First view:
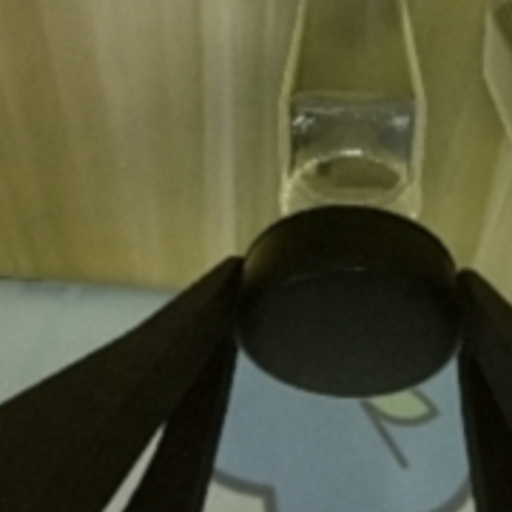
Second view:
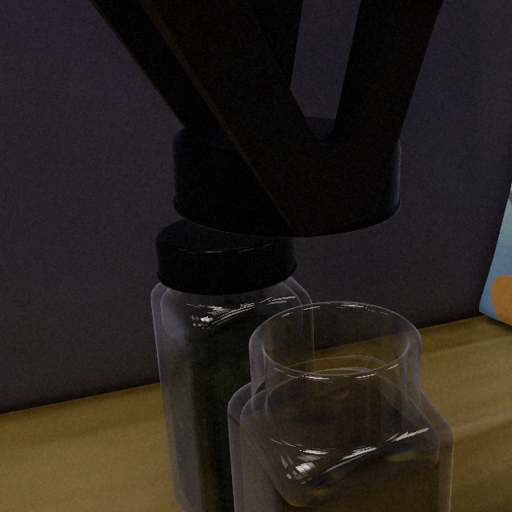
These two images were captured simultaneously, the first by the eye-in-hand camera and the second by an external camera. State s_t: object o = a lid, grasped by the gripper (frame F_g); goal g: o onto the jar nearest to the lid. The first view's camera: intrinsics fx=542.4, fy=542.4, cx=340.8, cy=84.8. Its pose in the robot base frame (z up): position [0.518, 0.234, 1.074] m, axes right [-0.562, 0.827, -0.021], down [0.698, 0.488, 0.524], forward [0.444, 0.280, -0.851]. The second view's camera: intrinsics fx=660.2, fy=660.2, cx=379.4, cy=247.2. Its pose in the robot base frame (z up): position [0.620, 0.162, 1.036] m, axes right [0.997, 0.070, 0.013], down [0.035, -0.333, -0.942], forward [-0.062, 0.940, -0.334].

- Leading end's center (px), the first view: (348, 280)
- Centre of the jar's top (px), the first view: (350, 205)
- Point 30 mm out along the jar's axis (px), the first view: (349, 304)
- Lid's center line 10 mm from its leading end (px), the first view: (347, 324)
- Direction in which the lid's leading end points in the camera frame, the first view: [0.04, -0.54, 0.84]
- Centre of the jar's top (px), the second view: (335, 335)
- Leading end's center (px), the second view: (289, 201)
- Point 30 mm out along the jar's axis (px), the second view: (334, 202)
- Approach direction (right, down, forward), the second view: [-0.01, 0.94, 0.33]
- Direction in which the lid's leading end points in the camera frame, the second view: [-0.04, 0.94, 0.34]
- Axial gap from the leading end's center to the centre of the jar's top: 31.6 mm
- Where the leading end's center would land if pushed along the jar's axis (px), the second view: (294, 345)
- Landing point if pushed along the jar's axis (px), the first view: (350, 176)
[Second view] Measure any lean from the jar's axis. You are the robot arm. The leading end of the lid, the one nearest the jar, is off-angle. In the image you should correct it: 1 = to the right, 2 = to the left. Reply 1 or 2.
1
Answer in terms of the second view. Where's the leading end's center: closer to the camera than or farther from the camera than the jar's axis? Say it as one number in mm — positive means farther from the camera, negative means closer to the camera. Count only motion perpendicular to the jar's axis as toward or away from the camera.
-4.2
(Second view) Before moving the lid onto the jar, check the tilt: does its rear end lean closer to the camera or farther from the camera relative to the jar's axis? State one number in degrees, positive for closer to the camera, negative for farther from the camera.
1
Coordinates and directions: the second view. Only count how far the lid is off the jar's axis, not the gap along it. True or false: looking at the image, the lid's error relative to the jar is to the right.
False
